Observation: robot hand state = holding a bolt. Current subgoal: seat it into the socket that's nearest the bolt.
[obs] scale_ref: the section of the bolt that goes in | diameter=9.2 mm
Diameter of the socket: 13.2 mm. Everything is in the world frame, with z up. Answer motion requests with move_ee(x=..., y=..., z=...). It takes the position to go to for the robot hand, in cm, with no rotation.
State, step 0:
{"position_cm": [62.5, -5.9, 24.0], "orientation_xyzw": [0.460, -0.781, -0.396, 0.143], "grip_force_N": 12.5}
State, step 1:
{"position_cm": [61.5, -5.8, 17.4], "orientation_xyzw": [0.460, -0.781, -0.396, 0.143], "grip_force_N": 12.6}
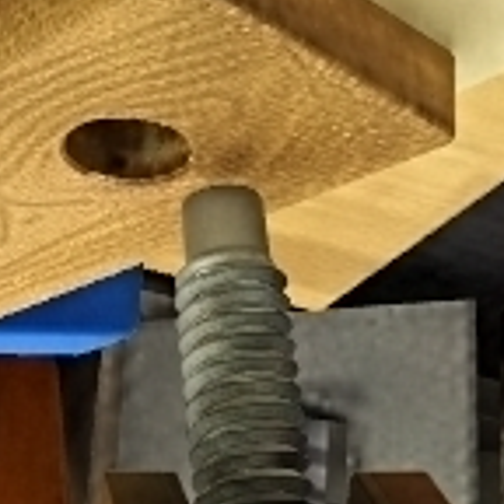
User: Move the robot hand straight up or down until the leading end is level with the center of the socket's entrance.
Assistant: move_ee(x=61.5, y=-5.8, z=17.0)
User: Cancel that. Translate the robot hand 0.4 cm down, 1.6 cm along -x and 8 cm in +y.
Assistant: move_ee(x=59.9, y=2.2, z=17.0)
